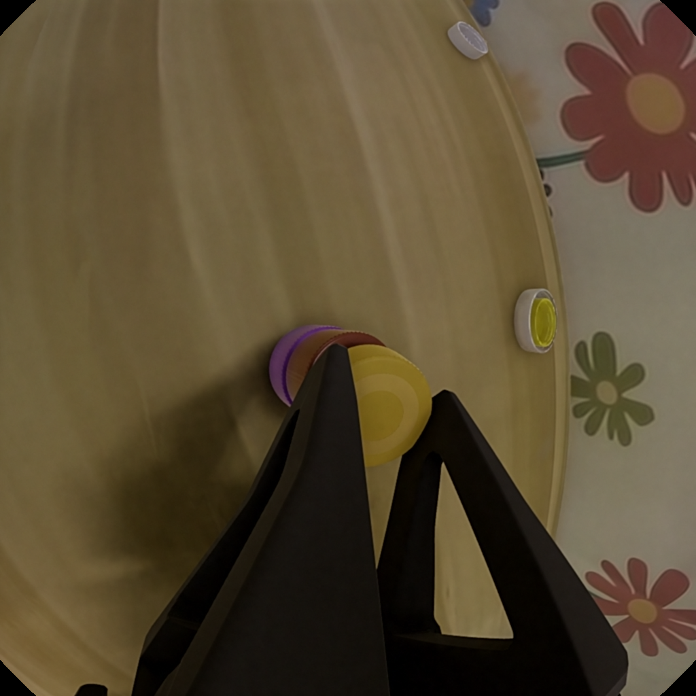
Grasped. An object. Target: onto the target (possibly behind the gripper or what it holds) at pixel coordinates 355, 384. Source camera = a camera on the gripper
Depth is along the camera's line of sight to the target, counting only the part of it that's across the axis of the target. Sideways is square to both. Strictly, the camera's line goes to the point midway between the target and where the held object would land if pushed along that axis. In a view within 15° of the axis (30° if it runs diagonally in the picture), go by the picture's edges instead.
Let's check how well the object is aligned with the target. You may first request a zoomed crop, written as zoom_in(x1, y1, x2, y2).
zoom_in(270, 250, 520, 500)
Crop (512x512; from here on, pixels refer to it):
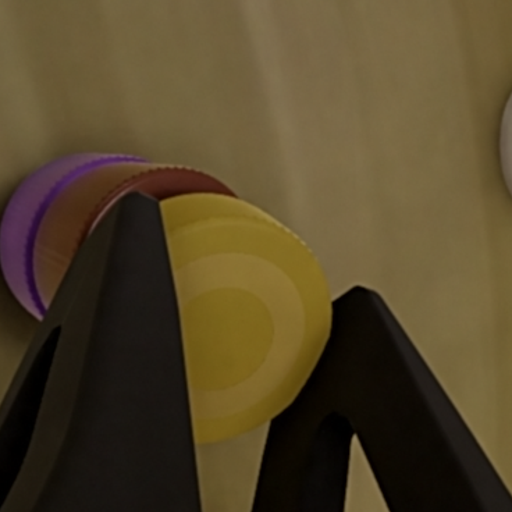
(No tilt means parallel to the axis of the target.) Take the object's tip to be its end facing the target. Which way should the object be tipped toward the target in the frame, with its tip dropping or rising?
dropping
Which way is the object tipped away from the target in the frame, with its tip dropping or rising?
rising
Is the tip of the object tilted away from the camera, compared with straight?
Yes
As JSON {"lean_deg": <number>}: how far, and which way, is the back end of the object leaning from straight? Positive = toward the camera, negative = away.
{"lean_deg": 8}
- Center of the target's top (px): [174, 275]
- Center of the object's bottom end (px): [194, 305]
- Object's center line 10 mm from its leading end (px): [219, 339]
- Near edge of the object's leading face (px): [91, 260]
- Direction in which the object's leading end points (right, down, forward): [-0.24, -0.24, 0.94]
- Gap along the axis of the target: 5.6 mm
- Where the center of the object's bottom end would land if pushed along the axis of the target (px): [173, 296]
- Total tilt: 16°
